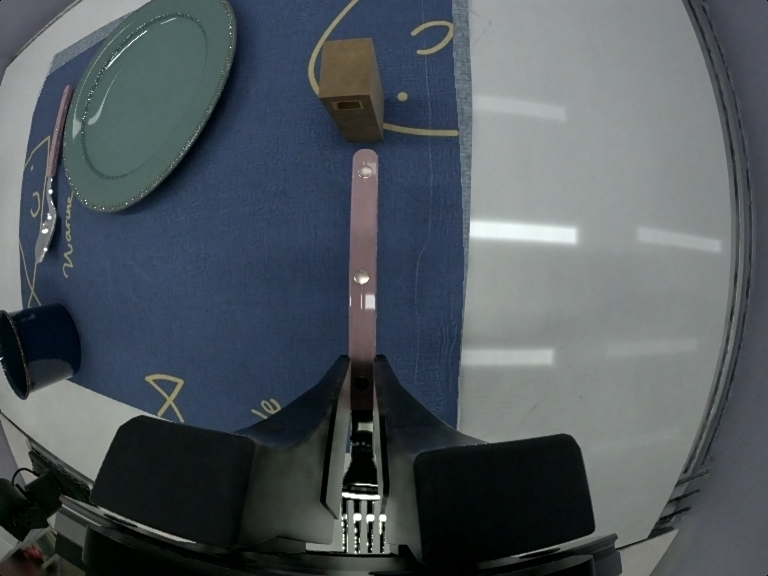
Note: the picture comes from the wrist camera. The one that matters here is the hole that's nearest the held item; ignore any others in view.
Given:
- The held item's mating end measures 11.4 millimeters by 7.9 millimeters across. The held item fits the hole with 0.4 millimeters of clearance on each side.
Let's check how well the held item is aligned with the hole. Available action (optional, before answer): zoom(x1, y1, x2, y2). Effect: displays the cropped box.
zoom(290, 80, 460, 250)
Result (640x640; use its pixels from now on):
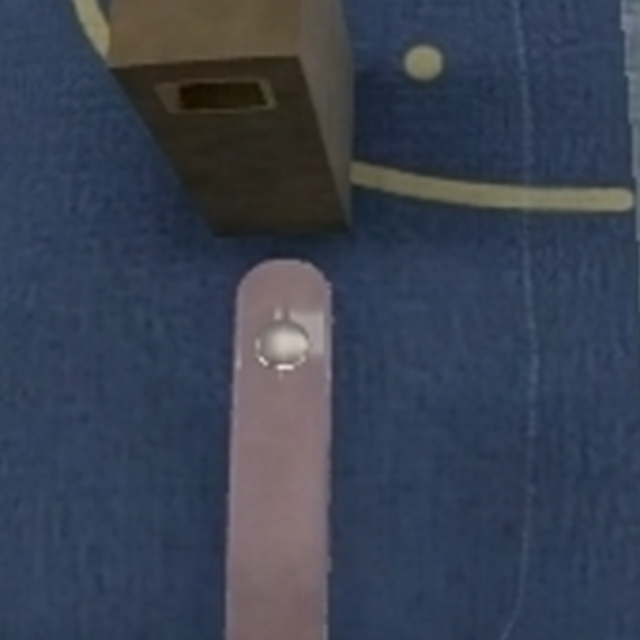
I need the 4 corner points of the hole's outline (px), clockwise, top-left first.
[162, 85], [258, 79], [268, 107], [177, 112]
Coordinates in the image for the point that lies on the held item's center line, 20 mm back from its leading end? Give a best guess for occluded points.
[281, 421]
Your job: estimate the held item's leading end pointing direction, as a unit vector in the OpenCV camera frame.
[0.01, -1.00, 0.01]
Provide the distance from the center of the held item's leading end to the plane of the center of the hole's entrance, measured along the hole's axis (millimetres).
25.3
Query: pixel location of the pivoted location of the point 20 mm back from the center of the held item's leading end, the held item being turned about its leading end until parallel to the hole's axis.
[282, 426]
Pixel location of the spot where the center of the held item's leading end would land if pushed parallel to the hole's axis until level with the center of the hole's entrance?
[291, 87]
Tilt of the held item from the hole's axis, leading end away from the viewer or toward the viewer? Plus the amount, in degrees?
7° away
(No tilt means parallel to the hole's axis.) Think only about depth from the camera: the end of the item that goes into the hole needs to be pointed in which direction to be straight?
Toward the camera
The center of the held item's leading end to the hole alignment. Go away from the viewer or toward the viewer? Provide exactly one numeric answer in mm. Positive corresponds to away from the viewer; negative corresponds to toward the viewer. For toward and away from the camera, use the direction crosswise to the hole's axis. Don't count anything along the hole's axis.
3.2
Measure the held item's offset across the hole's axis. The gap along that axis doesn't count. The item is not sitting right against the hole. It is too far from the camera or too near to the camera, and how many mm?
Too near to the camera, by 3.2 mm.
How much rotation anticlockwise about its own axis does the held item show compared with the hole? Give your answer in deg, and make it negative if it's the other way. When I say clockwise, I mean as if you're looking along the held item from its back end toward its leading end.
-5
